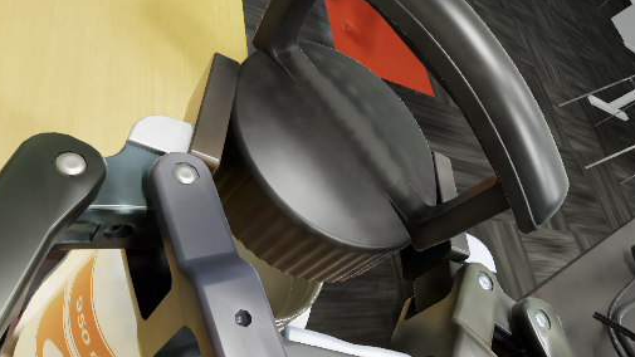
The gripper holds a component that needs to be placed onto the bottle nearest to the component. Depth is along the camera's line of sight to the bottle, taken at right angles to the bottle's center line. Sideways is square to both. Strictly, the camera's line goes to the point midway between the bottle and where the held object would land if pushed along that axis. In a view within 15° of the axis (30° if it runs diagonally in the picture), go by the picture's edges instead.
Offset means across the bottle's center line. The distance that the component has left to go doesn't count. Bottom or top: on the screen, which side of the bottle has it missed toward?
top
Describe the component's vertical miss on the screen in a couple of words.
Too far up
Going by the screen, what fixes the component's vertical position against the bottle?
Bring it lower
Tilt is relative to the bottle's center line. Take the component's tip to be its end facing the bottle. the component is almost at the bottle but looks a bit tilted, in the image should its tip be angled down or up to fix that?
its tip should be angled up.
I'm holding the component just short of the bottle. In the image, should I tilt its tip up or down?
Up
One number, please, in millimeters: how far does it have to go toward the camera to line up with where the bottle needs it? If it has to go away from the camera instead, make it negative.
-6 mm
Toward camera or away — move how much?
6 mm away from the camera.
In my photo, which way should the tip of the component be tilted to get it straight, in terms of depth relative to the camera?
Toward the camera
